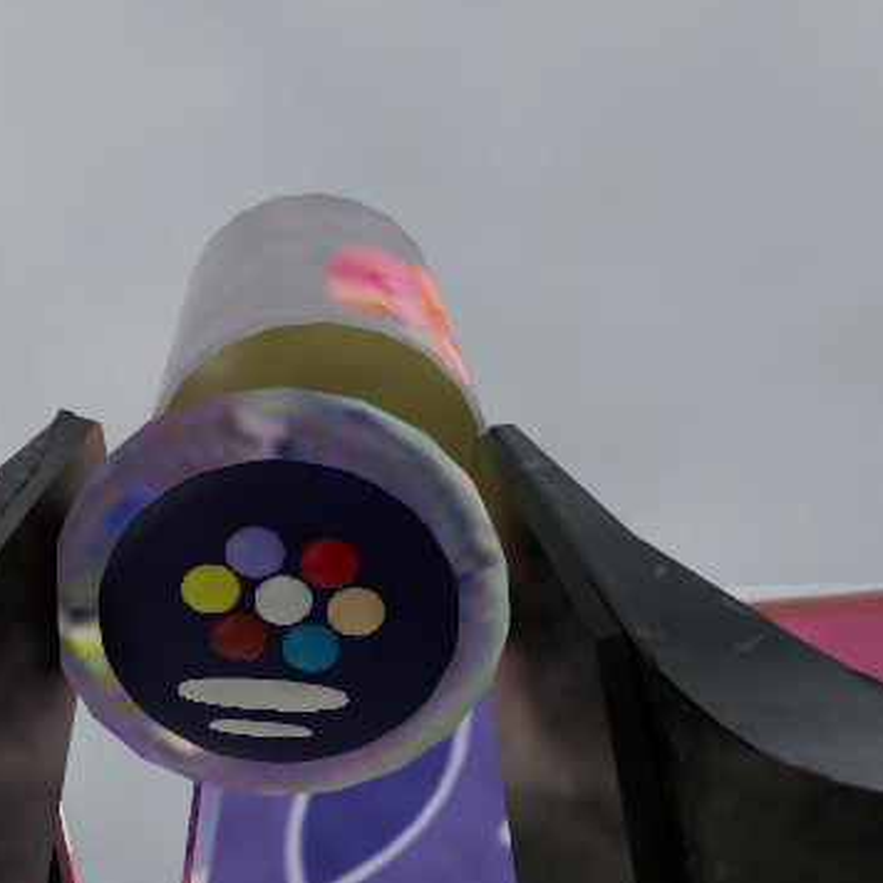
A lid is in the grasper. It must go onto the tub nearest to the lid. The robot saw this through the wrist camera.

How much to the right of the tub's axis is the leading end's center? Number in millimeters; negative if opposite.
-4.7

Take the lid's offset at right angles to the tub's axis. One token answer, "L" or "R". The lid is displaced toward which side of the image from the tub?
L

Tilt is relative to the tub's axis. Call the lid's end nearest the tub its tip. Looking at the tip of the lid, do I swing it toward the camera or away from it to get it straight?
Toward

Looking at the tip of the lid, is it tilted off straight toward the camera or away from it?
Away

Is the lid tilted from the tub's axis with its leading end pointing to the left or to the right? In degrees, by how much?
0.0 degrees

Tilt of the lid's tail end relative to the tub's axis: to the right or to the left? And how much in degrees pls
0.0 degrees

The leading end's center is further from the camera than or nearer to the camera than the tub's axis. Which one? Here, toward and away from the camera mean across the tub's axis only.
nearer

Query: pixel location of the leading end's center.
[278, 587]

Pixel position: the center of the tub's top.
[317, 468]

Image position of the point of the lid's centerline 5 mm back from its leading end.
[278, 616]

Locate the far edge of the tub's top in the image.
[317, 558]

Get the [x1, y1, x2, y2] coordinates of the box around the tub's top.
[206, 372, 427, 557]

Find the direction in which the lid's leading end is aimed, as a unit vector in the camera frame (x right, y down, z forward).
[0.02, -0.36, 0.93]

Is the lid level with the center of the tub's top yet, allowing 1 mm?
no

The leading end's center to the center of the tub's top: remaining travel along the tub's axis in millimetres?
25.0 mm

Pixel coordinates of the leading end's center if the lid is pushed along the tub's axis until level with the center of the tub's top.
[279, 455]

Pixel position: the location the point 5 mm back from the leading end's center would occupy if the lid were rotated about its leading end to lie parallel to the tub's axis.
[278, 619]
